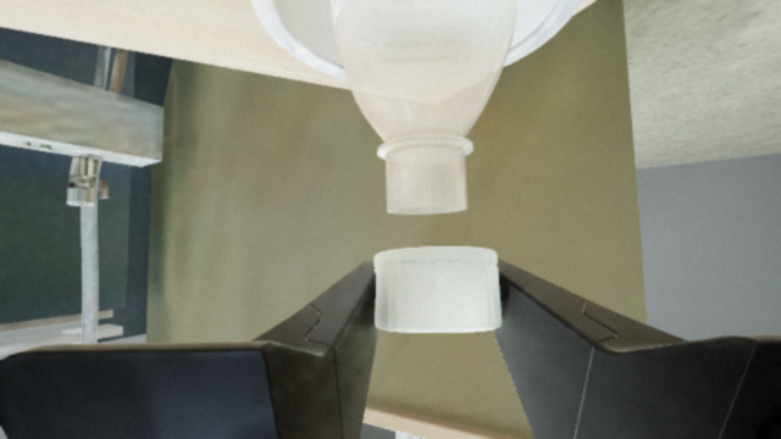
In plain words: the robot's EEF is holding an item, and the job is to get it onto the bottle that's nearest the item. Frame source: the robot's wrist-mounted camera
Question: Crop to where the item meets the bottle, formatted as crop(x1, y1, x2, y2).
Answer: crop(340, 140, 540, 340)
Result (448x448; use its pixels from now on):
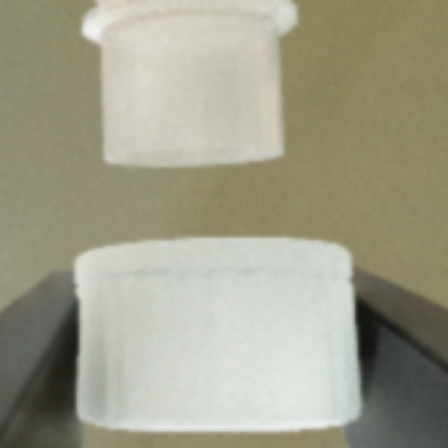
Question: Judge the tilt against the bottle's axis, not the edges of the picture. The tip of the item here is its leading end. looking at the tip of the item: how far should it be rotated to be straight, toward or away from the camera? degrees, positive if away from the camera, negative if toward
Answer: -8°
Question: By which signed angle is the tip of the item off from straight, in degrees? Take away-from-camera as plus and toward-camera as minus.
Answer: +8°
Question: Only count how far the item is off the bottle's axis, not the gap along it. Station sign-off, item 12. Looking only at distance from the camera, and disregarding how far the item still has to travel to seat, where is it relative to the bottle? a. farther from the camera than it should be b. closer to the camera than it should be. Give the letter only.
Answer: b
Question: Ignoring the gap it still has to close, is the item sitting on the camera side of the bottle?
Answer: Yes
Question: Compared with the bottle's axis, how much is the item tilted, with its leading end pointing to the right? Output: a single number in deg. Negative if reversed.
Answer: 0
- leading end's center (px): [210, 256]
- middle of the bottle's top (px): [193, 157]
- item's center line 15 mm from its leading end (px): [215, 384]
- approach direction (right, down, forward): [-0.02, -1.00, 0.08]
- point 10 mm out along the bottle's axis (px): [195, 229]
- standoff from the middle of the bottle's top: 13.4 mm
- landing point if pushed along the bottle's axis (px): [206, 145]
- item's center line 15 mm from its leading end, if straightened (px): [214, 382]
